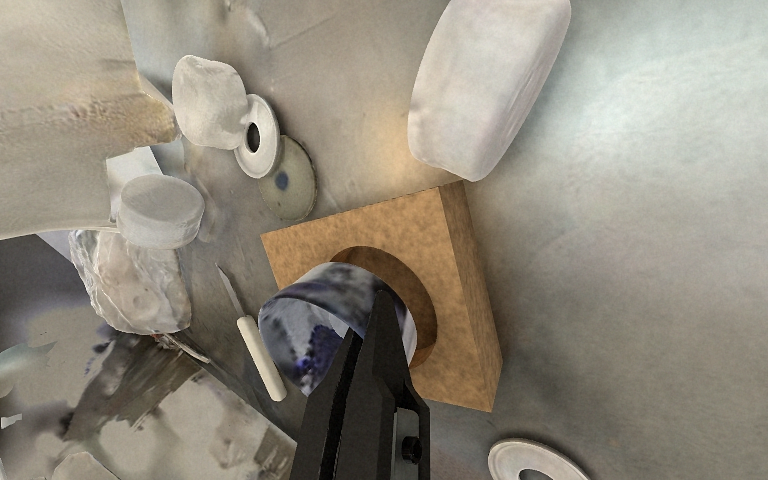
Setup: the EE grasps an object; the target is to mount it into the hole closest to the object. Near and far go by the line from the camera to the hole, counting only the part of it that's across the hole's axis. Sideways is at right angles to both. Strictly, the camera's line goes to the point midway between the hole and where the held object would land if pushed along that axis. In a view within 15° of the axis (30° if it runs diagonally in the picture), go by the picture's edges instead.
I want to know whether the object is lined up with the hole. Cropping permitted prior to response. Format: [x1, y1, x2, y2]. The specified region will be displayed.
[260, 170, 510, 420]
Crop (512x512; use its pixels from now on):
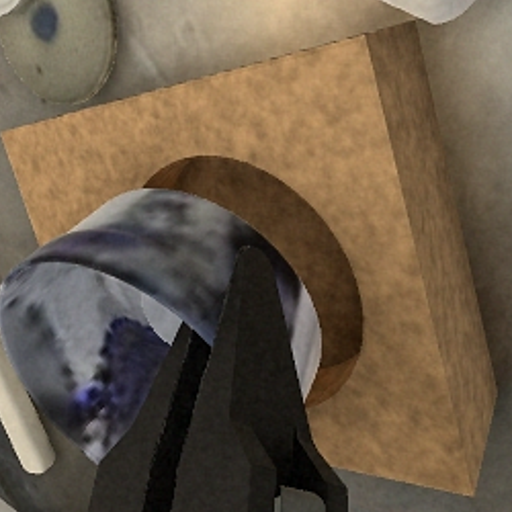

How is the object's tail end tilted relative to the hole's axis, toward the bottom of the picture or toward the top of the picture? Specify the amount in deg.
10° down

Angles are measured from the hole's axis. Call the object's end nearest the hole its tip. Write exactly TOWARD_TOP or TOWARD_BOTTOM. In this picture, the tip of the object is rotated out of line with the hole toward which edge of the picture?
TOWARD_TOP

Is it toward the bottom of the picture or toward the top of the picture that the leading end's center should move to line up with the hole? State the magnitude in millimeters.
3 mm down

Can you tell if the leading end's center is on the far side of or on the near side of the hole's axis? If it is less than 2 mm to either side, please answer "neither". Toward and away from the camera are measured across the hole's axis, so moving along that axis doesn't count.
neither

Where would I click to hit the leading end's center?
(199, 297)

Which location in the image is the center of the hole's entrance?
(230, 288)

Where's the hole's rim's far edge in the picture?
(164, 344)

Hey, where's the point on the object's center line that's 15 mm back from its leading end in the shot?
(162, 346)

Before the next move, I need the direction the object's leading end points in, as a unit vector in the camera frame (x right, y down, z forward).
[0.43, -0.43, 0.79]

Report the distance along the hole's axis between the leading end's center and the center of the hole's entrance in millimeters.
9 mm

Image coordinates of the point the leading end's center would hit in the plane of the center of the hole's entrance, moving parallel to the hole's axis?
(222, 278)

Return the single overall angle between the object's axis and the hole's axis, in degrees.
11
